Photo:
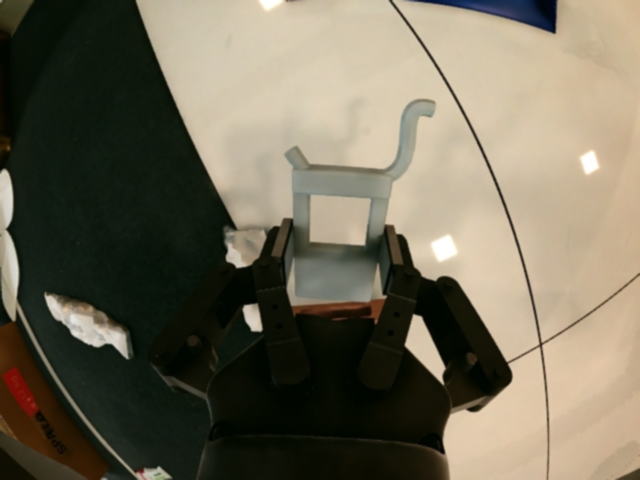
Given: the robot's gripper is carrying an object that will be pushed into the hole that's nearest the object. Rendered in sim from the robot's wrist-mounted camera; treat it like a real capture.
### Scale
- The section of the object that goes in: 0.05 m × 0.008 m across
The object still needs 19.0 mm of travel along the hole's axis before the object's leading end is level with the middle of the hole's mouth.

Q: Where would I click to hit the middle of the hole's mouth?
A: (334, 312)

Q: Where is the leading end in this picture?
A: (332, 297)

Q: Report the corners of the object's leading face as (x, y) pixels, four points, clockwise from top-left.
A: (296, 290), (369, 295), (370, 303), (294, 298)

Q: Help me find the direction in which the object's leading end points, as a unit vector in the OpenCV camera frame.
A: [-0.03, 0.82, 0.57]

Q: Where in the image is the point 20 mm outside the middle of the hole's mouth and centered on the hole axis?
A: (329, 294)

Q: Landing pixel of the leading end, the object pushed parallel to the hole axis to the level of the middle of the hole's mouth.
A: (337, 314)

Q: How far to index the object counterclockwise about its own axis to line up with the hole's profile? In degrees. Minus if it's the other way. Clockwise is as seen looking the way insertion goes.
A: -1

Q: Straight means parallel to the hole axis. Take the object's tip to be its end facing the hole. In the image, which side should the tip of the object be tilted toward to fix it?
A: Right

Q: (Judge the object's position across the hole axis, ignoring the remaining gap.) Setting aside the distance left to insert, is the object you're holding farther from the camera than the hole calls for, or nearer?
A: Nearer

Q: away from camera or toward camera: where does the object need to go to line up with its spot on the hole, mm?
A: away from camera, 2 mm

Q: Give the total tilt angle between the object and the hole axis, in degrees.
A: 14
